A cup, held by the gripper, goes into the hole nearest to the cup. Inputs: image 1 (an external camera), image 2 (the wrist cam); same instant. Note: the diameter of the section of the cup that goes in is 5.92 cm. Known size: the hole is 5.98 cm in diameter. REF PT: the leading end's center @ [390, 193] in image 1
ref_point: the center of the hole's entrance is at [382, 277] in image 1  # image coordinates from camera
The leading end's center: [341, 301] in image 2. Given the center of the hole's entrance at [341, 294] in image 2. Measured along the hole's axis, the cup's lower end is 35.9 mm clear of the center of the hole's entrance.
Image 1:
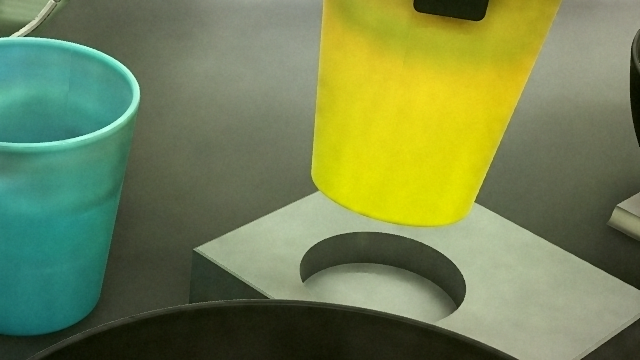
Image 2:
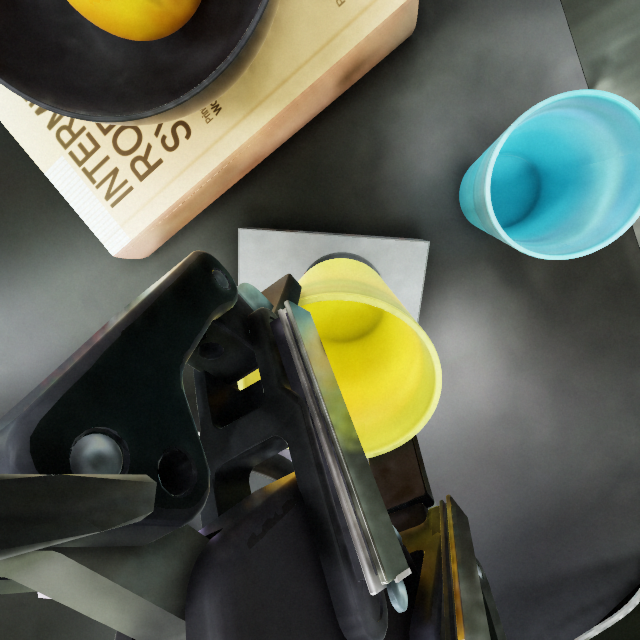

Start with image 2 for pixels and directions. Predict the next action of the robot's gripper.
Swing the cup's tail end 10° up in the image, pivoting on its leading end. Move the cup 3.1 mm down in the image. Then slide it straight in.
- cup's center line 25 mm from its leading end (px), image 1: [406, 125]
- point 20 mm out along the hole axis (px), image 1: [390, 229]
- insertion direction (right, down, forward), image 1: [-0.10, 0.86, 0.50]
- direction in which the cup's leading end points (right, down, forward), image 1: [-0.20, 0.91, 0.37]
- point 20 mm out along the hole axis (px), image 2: [340, 301]
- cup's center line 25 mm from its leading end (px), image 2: [340, 319]
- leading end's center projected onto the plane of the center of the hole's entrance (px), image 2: [342, 290]
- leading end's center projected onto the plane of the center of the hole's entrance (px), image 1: [376, 280]
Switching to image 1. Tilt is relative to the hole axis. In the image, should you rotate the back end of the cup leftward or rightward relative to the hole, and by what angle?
Leftward, 4°
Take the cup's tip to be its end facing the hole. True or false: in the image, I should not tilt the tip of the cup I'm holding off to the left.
True
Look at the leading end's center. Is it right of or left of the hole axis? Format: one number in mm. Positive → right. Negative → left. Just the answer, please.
-1.9
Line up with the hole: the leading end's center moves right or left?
right
